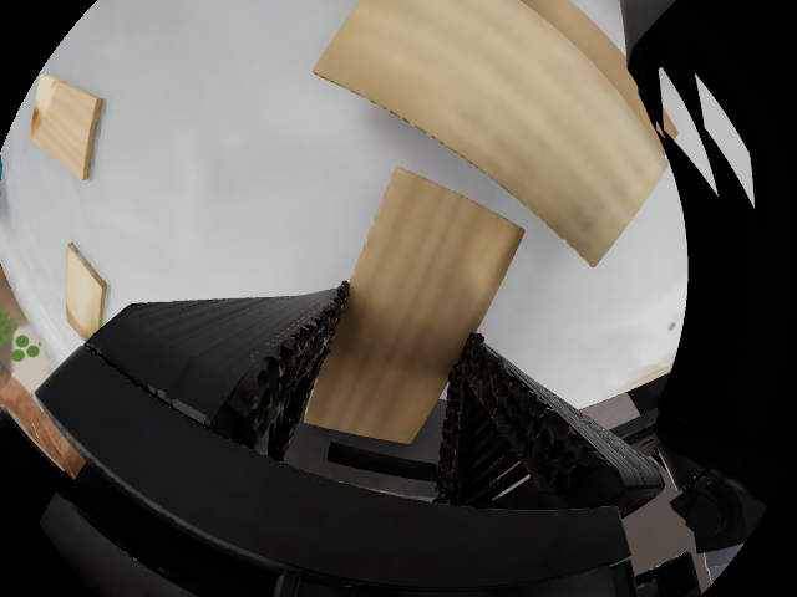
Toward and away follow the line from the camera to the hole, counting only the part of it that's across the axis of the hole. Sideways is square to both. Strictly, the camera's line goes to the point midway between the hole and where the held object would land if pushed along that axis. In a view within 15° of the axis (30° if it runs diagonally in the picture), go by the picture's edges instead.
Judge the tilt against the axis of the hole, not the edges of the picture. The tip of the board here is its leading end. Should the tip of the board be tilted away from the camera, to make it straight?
Yes

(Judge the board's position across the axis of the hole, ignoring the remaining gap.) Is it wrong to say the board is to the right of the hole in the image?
Yes

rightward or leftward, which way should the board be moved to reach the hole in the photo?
rightward

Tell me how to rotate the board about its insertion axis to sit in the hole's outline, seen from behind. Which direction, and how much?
Clockwise, 4.8 degrees

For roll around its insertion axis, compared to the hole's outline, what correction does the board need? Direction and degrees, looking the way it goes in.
Clockwise 4.8°

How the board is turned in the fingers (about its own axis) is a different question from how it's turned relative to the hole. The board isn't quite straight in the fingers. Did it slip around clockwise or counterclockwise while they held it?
It slipped around counterclockwise, 9.2 degrees.
